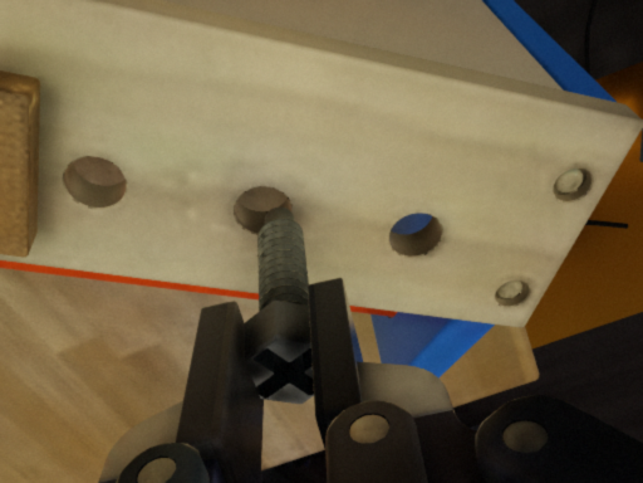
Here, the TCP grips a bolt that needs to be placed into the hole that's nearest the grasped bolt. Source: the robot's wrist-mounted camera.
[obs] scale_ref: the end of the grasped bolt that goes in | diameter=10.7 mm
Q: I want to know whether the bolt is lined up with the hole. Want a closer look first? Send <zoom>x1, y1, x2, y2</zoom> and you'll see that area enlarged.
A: <zoom>210, 160, 390, 340</zoom>
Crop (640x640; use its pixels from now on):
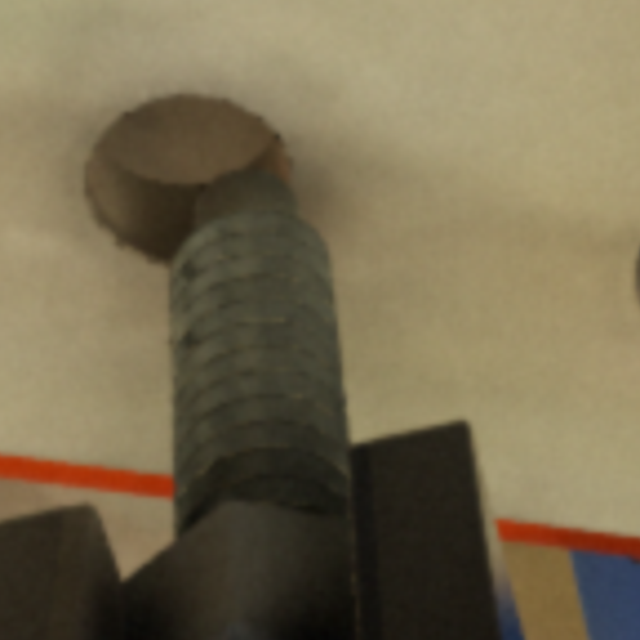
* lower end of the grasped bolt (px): (246, 208)
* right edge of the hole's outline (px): (290, 177)
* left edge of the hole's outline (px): (88, 190)
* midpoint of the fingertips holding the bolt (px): (268, 627)
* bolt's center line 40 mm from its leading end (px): (272, 609)
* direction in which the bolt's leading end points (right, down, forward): [-0.09, -0.59, 0.80]
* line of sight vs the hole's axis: 34°

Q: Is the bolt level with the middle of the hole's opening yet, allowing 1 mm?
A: yes
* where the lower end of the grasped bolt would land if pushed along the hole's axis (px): (246, 205)
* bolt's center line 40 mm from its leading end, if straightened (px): (279, 613)

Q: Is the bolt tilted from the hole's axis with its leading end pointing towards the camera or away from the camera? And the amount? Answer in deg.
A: away, 1°

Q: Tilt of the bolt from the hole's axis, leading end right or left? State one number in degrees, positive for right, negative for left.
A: 1

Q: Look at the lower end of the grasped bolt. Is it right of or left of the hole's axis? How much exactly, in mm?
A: right, 4 mm

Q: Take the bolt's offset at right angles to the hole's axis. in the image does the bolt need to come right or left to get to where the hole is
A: left

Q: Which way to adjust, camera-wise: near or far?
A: Near.

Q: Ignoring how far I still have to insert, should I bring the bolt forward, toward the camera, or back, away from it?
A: I should bring it forward.
